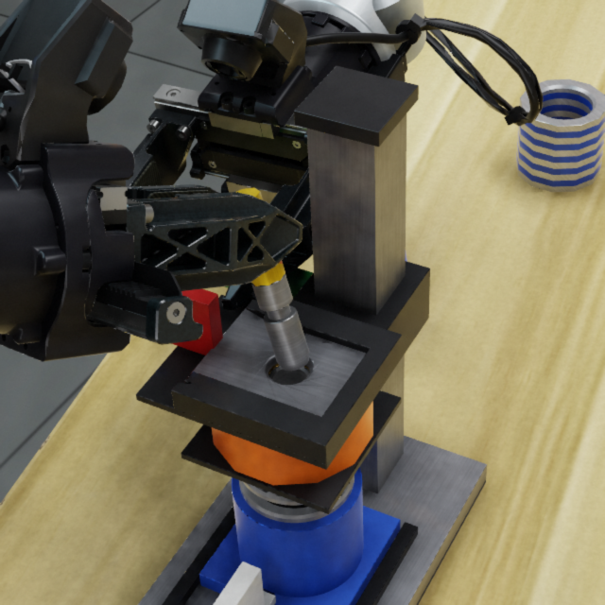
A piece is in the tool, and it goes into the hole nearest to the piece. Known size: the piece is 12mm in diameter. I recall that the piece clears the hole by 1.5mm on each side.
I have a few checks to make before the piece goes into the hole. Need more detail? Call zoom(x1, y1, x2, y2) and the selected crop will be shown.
zoom(240, 270, 390, 420)
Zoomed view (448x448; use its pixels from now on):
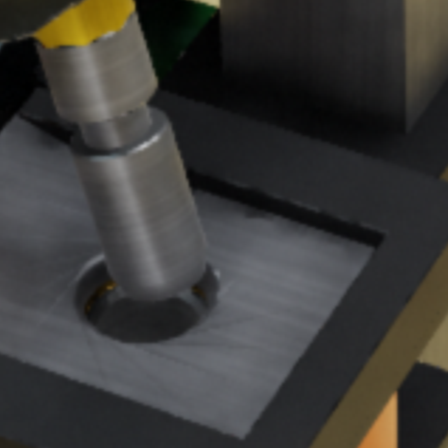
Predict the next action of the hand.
Swing the piece's upper end 12.1° to the right and 14.7° toward the viewer, pivoting on its lower end. Move the piece 2.4 mm to the left. Then slide it straight in.
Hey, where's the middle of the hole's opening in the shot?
x=144, y=291
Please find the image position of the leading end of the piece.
x=164, y=279
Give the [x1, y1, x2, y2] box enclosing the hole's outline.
[76, 244, 212, 339]
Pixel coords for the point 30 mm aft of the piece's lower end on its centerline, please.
x=95, y=58
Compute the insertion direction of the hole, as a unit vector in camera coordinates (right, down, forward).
[0.04, 0.75, 0.66]
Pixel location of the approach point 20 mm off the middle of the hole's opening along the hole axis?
x=136, y=165
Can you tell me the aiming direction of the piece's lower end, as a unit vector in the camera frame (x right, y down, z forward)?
[0.26, 0.86, 0.44]
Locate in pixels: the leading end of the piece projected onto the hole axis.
x=144, y=277
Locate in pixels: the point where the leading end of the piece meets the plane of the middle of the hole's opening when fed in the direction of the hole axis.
x=165, y=293
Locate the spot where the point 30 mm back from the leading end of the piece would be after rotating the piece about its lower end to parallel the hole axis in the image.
x=152, y=86
